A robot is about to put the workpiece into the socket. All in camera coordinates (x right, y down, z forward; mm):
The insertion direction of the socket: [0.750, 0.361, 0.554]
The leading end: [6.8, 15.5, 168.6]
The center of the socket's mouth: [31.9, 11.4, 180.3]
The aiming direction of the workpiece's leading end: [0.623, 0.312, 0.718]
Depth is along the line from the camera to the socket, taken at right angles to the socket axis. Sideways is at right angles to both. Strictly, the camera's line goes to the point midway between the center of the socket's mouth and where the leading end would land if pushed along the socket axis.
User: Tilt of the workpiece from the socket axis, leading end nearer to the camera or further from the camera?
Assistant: further

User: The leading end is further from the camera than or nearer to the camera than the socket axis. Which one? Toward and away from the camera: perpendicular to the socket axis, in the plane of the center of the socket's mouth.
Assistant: further

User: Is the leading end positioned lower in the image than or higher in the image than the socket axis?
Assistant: lower
